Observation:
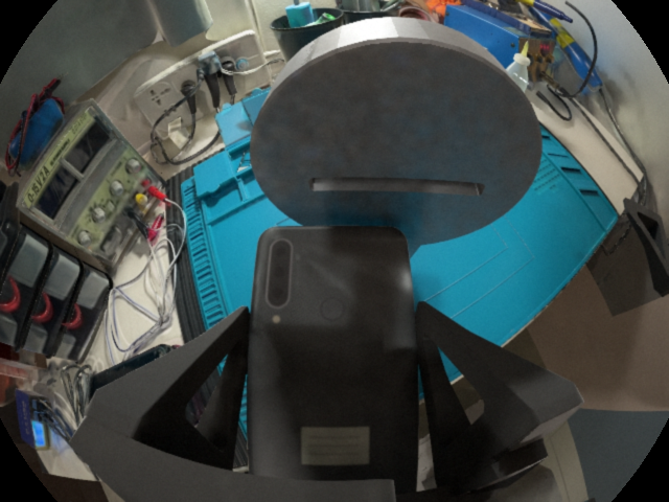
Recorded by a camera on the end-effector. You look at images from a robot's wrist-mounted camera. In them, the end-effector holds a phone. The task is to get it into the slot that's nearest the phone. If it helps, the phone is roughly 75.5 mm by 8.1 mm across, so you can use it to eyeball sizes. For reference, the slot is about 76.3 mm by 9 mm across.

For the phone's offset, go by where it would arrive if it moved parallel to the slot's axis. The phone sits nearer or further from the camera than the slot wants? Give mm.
Further, 30.5 mm.
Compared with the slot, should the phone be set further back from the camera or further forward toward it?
Further forward
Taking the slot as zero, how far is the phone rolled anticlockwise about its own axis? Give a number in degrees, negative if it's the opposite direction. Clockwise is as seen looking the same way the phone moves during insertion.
-7
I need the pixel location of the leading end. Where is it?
(332,227)
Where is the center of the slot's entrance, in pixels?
(399,184)
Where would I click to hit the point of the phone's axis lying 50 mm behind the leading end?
(332,327)
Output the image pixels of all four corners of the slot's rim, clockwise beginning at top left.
(306,178), (487,184), (480,196), (310,190)
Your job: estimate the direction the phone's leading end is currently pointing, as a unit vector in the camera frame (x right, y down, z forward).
[0.00, -0.91, 0.40]
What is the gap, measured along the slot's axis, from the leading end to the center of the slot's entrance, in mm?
4.5 mm
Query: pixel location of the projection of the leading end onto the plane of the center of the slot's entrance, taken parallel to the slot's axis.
(333,219)
